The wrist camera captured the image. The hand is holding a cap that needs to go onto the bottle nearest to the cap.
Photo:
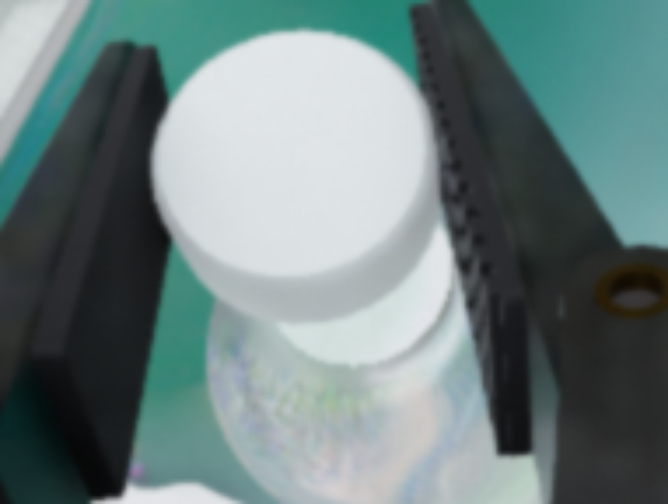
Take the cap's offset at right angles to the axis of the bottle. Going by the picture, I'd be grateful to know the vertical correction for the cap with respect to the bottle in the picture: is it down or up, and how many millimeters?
Down, 3.0 mm
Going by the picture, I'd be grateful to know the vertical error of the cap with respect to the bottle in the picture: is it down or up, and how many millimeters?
Up, 3.0 mm
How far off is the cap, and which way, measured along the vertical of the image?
3.0 mm toward the top
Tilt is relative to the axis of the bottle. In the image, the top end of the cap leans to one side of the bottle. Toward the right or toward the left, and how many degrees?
Toward the right, 8°
